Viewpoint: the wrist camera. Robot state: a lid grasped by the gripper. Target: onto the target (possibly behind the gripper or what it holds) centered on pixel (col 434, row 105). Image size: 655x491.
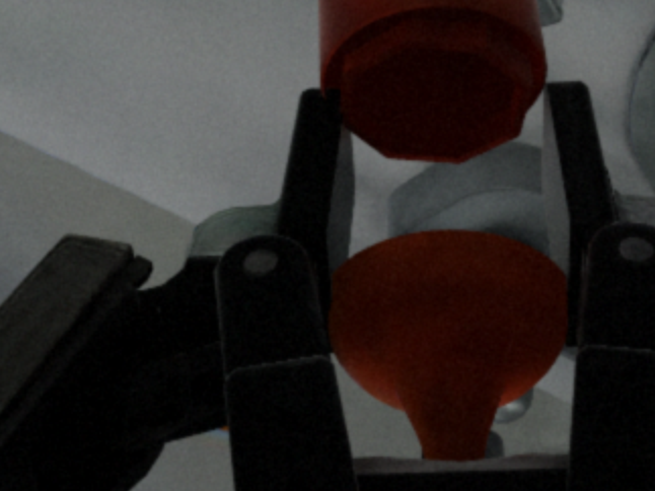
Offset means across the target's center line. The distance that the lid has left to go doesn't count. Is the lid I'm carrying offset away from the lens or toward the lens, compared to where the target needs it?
It's offset away from the lens.

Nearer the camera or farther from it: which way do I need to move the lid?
Nearer the camera.

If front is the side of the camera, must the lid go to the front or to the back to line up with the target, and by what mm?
To the front, 11 mm.

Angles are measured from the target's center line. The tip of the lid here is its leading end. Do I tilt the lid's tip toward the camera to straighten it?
Yes.

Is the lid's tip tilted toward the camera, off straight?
No.

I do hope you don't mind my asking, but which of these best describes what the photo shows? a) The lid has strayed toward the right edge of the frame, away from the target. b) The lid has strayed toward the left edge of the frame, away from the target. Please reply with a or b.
a

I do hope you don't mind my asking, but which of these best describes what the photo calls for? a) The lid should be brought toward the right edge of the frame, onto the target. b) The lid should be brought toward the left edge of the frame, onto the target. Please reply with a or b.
b
